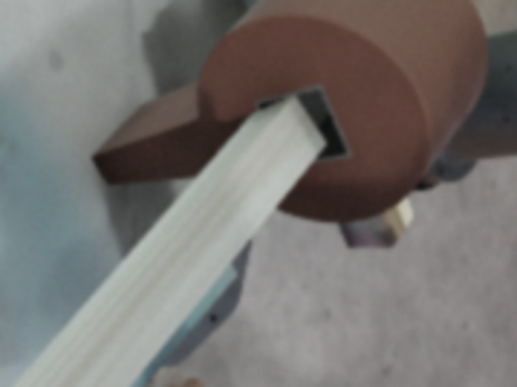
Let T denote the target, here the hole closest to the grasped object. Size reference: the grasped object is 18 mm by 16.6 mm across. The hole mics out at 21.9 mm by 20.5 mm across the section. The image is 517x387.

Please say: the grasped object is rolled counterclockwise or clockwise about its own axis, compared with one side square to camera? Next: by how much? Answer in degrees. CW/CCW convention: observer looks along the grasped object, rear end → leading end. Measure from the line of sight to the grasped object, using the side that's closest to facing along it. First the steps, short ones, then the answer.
Across its leading end, its midline runs from [272, 104] to [305, 152]
Square to the camera, that would run from [265, 110] to [313, 146]
So it's rolled about 23° clockwise
=> Clockwise, 23 degrees

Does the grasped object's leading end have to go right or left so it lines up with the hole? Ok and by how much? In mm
Right, 3.0 mm
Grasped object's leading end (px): [289, 128]
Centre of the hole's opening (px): [302, 128]
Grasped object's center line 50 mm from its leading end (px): [198, 235]
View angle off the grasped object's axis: 44 degrees
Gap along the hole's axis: 0.2 mm
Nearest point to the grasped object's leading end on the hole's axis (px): [301, 129]
